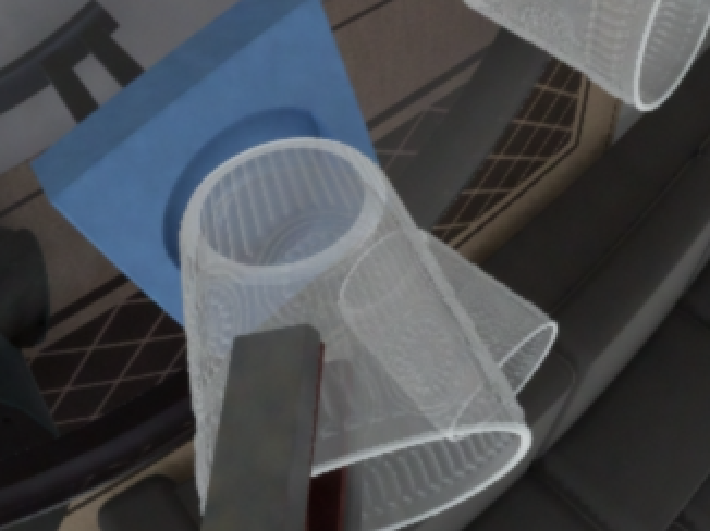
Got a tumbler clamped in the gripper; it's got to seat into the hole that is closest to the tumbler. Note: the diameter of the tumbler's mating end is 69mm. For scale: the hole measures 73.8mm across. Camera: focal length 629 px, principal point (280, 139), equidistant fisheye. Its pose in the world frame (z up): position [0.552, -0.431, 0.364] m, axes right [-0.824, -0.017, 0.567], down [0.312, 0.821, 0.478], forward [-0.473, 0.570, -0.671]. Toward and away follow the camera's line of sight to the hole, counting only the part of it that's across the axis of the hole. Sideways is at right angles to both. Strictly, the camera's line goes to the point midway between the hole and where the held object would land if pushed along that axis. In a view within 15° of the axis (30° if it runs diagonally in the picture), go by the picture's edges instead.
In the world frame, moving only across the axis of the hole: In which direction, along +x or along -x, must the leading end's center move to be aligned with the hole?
-x
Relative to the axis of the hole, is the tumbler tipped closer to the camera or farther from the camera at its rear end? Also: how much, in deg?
Closer, 8°
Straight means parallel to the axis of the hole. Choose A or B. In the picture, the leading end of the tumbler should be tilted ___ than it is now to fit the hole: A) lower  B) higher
A
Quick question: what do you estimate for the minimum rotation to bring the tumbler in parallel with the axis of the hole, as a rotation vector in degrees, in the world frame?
[6, -22, 0]
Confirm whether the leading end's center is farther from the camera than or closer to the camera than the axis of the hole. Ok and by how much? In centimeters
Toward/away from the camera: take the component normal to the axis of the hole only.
Closer, 1.1 cm
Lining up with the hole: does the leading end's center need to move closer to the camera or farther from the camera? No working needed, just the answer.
Farther
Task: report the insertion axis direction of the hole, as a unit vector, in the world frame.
[0.00, 0.00, -1.00]
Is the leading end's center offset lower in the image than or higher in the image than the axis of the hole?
Higher
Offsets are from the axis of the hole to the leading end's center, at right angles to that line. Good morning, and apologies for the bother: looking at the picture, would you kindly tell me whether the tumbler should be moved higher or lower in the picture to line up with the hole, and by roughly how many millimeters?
Lower, by 4 mm
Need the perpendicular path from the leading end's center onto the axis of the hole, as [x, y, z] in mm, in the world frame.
[-2.7, 11.1, 0.0]
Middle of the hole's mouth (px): (256, 200)
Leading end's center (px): (284, 212)
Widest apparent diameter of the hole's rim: 208 px
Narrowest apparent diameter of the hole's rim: 135 px
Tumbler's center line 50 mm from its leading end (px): (325, 343)
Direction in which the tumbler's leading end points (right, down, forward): [-0.22, -0.63, 0.74]
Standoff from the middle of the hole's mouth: 2.1 cm
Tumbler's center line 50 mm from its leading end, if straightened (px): (388, 311)
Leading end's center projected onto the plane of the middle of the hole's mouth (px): (249, 178)
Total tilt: 22°
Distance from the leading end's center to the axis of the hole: 1.1 cm
